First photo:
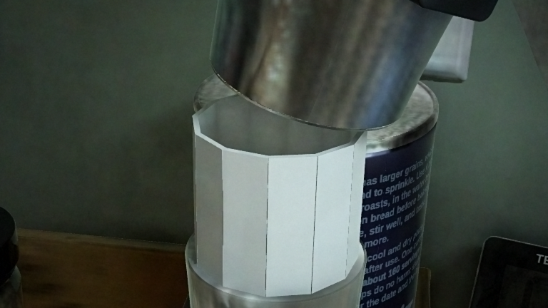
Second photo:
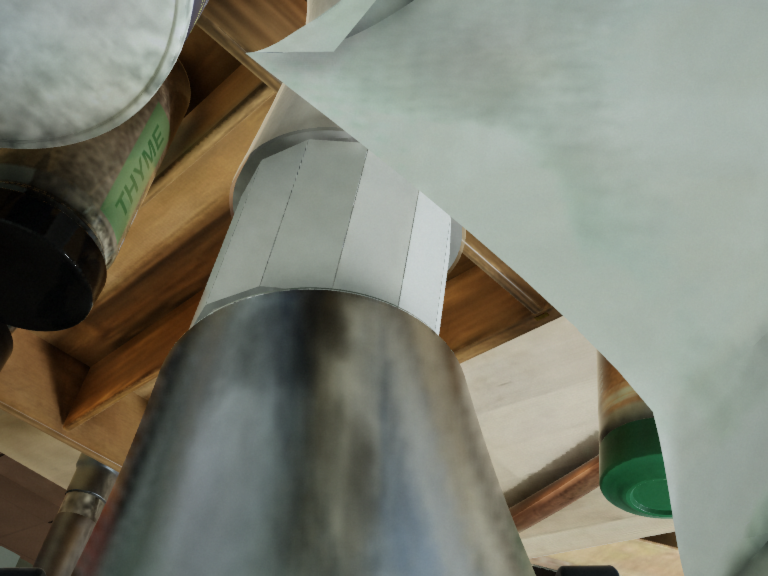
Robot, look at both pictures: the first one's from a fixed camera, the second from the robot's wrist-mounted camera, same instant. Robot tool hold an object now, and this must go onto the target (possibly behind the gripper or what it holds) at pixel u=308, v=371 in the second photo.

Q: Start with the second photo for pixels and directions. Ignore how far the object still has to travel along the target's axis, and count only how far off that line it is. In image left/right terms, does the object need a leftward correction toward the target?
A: Yes

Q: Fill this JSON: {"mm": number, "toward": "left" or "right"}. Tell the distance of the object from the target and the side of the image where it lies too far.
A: {"mm": 2, "toward": "right"}

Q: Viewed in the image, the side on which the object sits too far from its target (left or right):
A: Right

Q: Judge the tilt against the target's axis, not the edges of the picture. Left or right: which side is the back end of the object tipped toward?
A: Right

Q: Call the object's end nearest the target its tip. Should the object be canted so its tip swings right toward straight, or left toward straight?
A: Right

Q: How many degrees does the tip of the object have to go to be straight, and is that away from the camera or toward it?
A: 12°, toward the camera

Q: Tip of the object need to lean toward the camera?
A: Yes

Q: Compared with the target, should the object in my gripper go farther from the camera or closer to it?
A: It should go farther from the camera.

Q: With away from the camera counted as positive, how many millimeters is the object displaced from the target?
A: -6 mm

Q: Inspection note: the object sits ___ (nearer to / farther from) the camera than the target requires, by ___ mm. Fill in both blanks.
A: Nearer to, 6 mm
